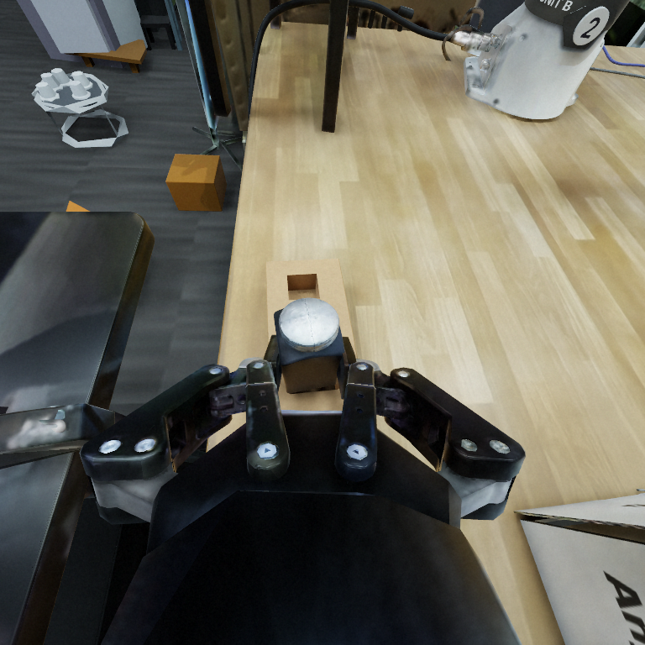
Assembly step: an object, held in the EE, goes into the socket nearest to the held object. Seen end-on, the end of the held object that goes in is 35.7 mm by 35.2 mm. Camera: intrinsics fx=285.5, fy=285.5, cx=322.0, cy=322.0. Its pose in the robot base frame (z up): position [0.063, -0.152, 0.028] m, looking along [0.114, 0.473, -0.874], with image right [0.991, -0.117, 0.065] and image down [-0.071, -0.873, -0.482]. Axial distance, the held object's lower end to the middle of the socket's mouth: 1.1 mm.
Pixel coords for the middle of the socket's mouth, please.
(311, 367)

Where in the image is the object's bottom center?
(307, 365)

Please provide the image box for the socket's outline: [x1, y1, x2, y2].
[284, 342, 340, 394]

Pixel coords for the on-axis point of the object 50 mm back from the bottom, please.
(309, 334)

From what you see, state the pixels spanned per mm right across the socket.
1.4

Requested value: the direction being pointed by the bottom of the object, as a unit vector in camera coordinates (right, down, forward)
[-0.07, 0.49, 0.87]

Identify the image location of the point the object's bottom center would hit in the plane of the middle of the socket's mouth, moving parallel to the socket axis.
(307, 366)

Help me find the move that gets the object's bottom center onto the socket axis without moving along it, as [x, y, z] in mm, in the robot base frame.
[2.9, -0.8, 0.0]

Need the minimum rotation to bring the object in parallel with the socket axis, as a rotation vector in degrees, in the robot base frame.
[1, 0, 0]

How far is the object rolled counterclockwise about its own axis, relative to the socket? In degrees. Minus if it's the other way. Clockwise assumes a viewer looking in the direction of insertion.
5

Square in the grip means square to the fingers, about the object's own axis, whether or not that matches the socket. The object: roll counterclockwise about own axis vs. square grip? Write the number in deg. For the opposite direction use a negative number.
12

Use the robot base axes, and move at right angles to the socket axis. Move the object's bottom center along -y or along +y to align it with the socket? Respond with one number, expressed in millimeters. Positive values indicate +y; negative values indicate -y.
-0.8
